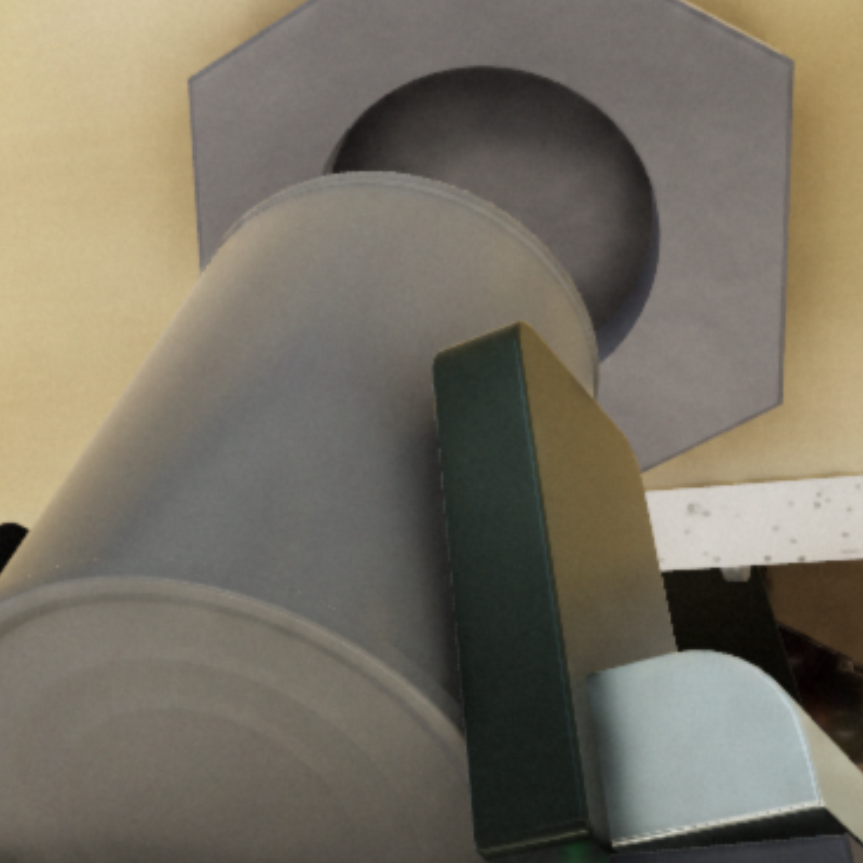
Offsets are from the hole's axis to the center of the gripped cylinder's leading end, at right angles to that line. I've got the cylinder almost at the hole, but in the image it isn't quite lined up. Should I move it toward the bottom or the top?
top
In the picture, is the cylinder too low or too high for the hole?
It's too low in the picture.
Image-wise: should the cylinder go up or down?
Up
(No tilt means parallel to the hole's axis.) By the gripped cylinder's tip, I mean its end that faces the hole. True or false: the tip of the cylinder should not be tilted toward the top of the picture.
True
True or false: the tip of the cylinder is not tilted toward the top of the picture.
False
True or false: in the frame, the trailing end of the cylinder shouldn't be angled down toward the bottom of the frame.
True
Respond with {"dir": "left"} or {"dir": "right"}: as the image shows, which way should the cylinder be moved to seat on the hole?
{"dir": "right"}
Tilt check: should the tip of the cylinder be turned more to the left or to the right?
left
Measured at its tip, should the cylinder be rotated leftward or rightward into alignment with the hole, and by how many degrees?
Leftward, 5°
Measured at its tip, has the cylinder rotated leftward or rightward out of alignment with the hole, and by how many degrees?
Rightward, 5°
